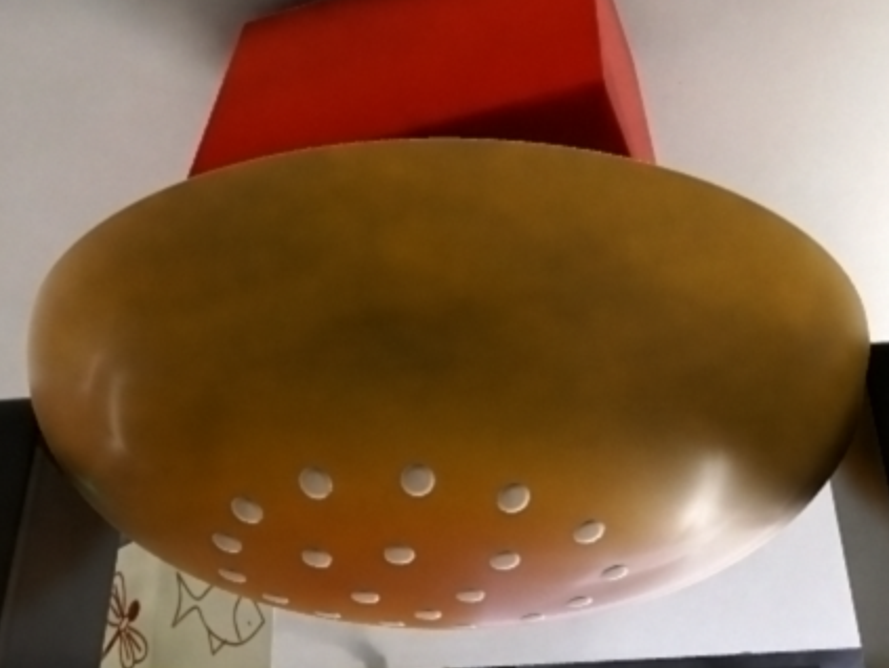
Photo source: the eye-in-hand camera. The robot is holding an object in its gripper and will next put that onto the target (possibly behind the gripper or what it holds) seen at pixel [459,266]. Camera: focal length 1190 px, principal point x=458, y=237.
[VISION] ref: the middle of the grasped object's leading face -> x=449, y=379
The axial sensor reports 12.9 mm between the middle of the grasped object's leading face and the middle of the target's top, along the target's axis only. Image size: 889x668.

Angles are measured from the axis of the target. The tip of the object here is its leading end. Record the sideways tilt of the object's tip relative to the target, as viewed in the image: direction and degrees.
Right, 3.3°
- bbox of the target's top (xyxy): [173, 81, 695, 395]
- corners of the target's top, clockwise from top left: x=173, y=197, x=607, y=81, x=695, y=322, x=355, y=395
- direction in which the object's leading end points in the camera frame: [0.00, -0.84, 0.54]
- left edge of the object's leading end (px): x=51, y=383
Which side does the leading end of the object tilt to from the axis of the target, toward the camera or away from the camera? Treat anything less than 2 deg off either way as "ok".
toward
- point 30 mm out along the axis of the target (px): x=478, y=560
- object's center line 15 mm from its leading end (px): x=448, y=538
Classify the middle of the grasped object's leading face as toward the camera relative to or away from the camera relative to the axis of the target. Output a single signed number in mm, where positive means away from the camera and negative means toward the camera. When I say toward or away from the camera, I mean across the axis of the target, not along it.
-1
